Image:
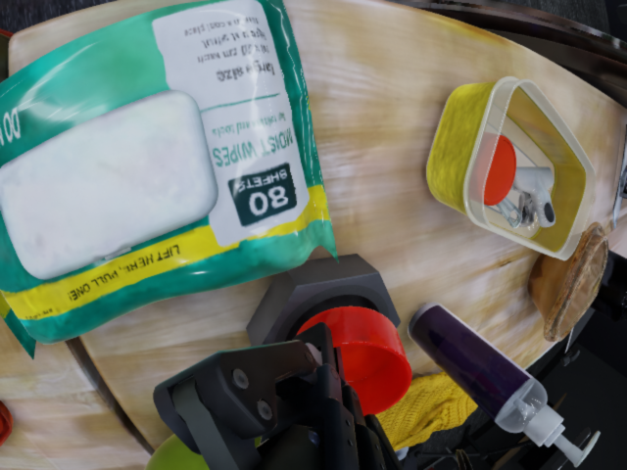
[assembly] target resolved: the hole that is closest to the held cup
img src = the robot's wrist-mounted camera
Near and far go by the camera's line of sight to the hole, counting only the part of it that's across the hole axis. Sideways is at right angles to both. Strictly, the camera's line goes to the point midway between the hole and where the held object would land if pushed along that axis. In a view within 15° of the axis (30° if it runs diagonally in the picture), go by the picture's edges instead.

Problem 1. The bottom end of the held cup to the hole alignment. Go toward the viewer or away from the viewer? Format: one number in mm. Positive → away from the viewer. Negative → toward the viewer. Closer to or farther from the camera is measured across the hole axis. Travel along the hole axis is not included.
8
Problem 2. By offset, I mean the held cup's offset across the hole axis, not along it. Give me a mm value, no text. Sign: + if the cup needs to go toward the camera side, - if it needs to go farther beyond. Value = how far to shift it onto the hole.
-8
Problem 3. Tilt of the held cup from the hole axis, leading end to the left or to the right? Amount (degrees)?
Right, 20 degrees
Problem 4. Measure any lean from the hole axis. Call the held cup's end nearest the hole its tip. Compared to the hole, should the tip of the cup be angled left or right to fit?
Left.
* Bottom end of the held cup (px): [346, 347]
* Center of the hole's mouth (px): [335, 340]
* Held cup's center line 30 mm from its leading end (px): [349, 380]
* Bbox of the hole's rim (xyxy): [283, 294, 380, 377]
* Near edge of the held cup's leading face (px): [324, 309]
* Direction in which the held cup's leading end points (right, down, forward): [0.02, -0.38, 0.93]
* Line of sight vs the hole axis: 47 degrees
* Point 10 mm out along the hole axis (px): [341, 348]
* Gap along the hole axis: 19 mm
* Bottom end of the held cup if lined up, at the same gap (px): [346, 356]
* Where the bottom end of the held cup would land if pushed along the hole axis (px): [334, 331]
